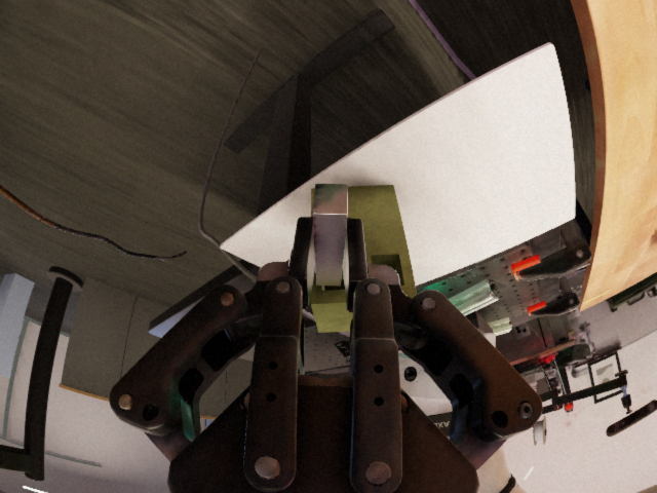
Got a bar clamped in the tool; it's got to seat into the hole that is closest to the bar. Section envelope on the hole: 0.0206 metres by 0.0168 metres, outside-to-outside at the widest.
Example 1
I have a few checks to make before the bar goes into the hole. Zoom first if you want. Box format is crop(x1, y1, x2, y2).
crop(250, 200, 370, 320)
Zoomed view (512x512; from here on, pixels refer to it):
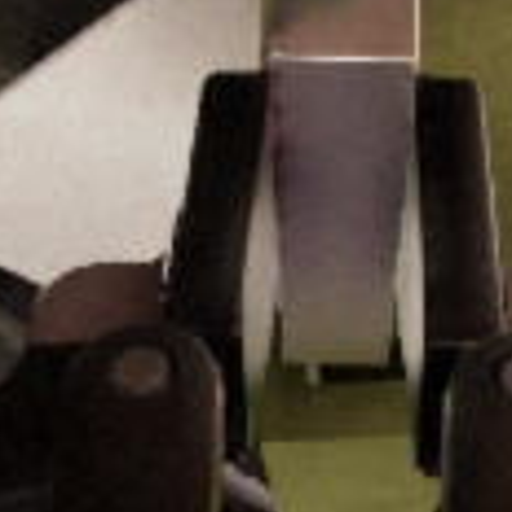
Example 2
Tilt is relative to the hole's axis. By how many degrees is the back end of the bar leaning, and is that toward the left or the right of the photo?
3°, toward the right.
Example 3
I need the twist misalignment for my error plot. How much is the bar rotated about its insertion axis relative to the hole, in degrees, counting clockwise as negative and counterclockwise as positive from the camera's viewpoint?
-4°
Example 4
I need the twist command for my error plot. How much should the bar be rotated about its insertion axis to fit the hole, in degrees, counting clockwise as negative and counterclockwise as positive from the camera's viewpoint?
4°
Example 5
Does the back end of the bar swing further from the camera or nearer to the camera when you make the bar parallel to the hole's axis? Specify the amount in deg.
1° nearer
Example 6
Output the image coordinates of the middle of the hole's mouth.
(370, 309)
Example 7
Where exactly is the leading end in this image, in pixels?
(337, 308)
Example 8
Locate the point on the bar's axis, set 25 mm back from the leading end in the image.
(339, 198)
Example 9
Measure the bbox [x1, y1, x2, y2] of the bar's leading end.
[283, 251, 389, 367]
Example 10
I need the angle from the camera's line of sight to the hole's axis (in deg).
28
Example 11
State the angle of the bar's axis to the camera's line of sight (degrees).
29
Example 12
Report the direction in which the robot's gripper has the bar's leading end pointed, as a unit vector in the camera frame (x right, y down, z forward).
[-0.01, 0.56, 0.83]
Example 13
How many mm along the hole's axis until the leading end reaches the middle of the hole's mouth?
3.5 mm
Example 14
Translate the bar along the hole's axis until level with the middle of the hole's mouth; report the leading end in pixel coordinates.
(339, 320)
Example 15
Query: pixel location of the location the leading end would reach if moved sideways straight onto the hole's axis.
(369, 297)
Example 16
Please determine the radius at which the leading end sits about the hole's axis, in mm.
4.3
